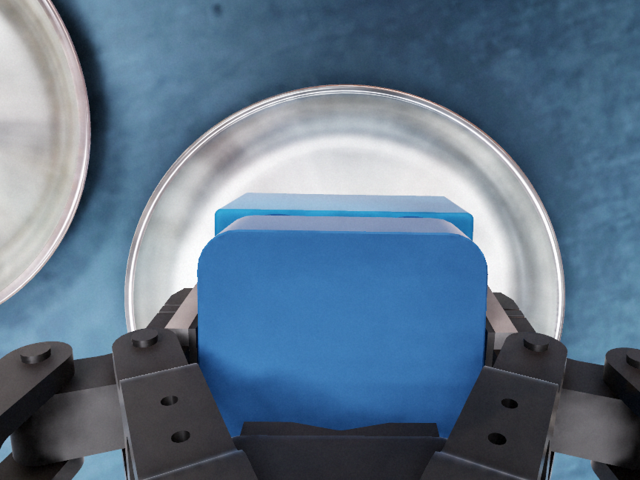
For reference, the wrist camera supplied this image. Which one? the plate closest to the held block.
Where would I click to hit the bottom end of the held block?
(343, 293)

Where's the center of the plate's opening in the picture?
(346, 308)

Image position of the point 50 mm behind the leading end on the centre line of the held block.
(342, 361)

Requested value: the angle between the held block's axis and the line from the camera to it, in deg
17 deg

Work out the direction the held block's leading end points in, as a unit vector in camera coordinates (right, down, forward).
[-0.02, -0.12, 0.99]

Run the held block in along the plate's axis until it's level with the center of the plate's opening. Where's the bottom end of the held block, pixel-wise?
(343, 290)

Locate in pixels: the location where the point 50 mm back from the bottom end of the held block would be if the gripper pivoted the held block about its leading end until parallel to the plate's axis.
(340, 364)

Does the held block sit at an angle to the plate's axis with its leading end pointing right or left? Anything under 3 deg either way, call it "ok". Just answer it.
ok

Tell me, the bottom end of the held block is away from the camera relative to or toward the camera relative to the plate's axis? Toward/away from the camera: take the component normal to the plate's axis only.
toward

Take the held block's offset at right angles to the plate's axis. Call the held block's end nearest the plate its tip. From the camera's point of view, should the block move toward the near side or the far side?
Toward the far side.

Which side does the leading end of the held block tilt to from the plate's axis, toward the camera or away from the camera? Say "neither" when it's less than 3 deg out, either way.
neither

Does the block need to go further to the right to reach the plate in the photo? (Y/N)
Y

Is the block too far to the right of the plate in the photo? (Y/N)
N
